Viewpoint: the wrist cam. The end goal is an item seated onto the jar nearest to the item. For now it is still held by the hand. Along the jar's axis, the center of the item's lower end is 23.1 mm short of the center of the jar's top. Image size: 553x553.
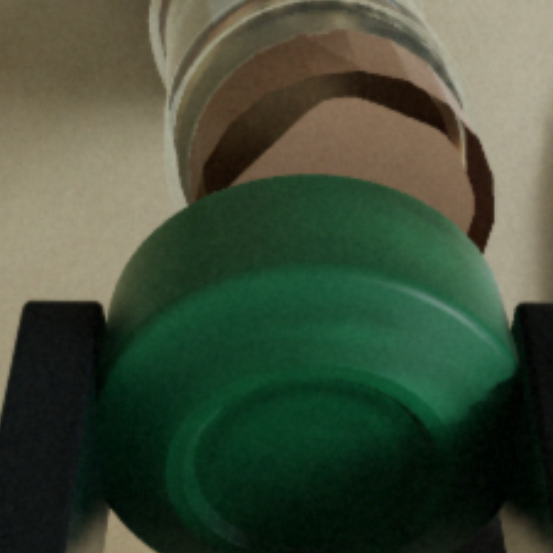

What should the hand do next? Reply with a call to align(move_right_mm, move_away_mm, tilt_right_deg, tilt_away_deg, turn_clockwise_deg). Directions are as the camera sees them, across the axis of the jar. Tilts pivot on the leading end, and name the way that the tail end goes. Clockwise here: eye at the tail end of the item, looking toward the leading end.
align(7.4, -0.7, 6, -10, 0)
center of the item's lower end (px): [307, 338]
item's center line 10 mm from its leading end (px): [309, 405]
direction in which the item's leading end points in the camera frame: [-0.05, -0.59, 0.81]
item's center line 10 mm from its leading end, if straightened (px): [317, 389]
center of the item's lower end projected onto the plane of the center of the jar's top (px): [288, 243]
